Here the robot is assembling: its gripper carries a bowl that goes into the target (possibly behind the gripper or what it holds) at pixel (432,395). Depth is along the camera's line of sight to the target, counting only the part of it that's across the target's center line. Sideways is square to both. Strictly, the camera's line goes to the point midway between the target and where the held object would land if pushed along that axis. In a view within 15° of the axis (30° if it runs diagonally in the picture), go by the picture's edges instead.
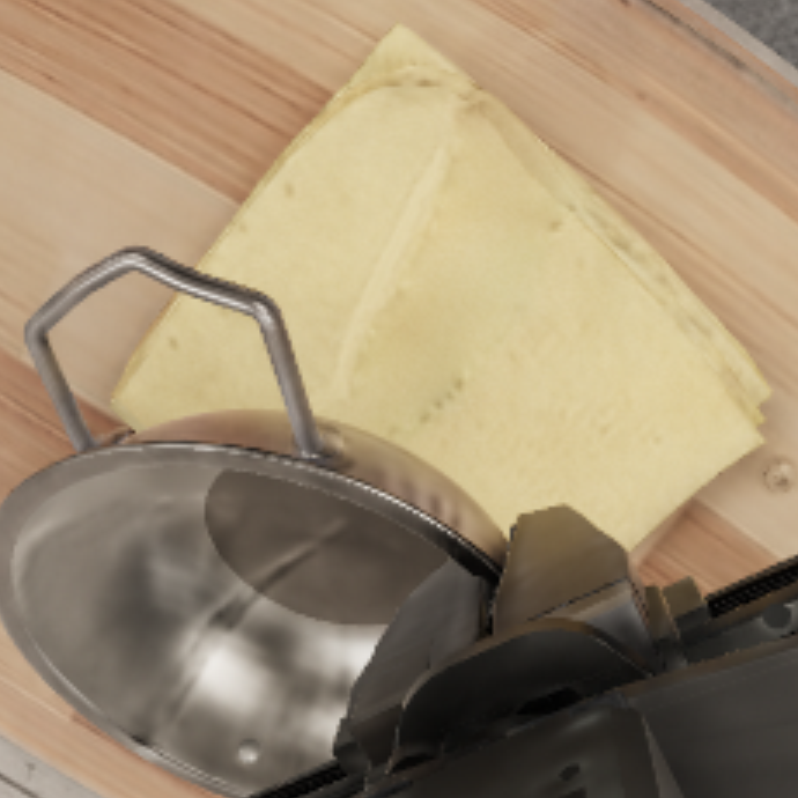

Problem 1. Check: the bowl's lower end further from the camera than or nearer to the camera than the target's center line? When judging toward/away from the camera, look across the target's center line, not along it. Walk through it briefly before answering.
Leading end at (324, 538), target at (432, 395)
Gap along the axis ≈ 46.1 mm
Pushed straight in, it lands at (374, 447)
Its miss has a component of 72.2 px further from the camera
Scale that way ≈ 4.39 px/mm
Offset = 72.2 / 4.39 = 16.4 mm
Answer: further

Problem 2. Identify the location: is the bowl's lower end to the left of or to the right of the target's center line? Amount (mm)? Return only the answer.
5.9 mm left

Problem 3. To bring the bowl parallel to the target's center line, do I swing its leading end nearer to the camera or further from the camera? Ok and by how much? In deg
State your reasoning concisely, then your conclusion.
Leading end at (324, 538)
30 mm back along its center line: (271, 674)
If it were straight, that would be at (279, 622)
The difference has a component of 57.0 px further from the camera
At about 5.23 px/mm, that's 57.0 / 5.23 = 10.9 mm
Its back end leans asin(10.9 / 30) = 21° that way, so its leading end points nearer to the camera
Answer: 21° further

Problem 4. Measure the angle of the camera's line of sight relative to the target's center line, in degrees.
20

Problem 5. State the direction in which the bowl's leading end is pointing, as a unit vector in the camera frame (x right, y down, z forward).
[0.20, -0.78, 0.59]

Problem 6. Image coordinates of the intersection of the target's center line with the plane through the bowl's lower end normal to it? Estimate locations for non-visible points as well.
(393, 477)

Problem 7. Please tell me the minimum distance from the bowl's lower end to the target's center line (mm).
17.5
